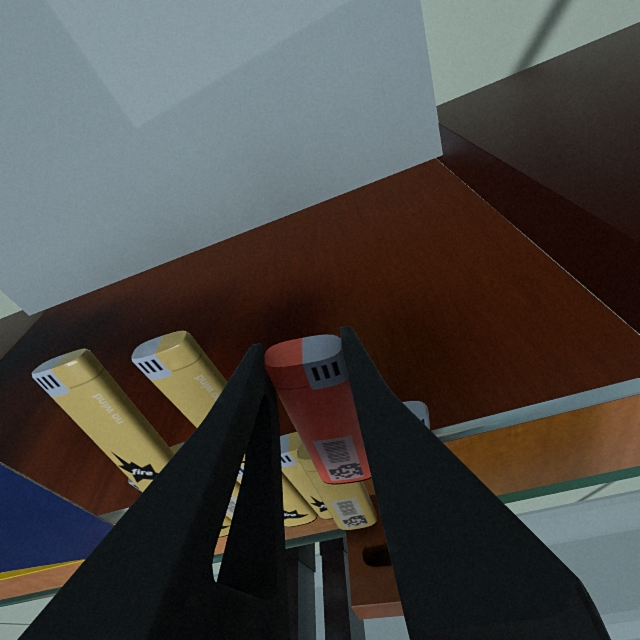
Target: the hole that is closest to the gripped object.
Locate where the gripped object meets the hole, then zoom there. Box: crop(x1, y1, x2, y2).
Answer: crop(220, 290, 570, 640)
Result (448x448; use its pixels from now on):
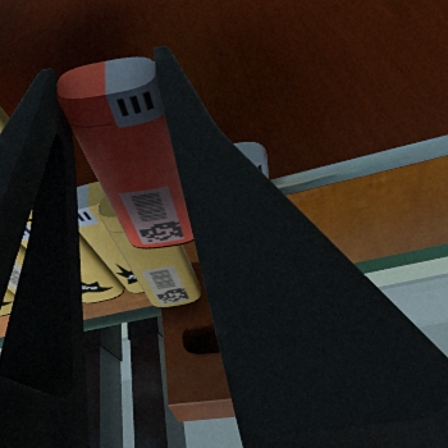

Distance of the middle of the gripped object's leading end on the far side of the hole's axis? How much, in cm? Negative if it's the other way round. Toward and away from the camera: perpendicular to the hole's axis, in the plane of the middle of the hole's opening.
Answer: 0.6

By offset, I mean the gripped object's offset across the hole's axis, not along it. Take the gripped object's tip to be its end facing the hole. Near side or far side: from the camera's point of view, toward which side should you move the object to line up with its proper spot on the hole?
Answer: Near side
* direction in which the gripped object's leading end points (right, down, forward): [0.22, 0.72, 0.66]

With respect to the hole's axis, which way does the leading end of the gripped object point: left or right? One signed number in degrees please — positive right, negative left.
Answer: -0.2
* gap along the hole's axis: 8.5 cm
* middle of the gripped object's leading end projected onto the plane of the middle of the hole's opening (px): [199, 325]
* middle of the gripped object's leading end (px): [164, 231]
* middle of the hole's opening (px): [211, 337]

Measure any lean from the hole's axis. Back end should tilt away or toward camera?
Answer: away

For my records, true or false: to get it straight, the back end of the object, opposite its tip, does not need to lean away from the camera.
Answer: False
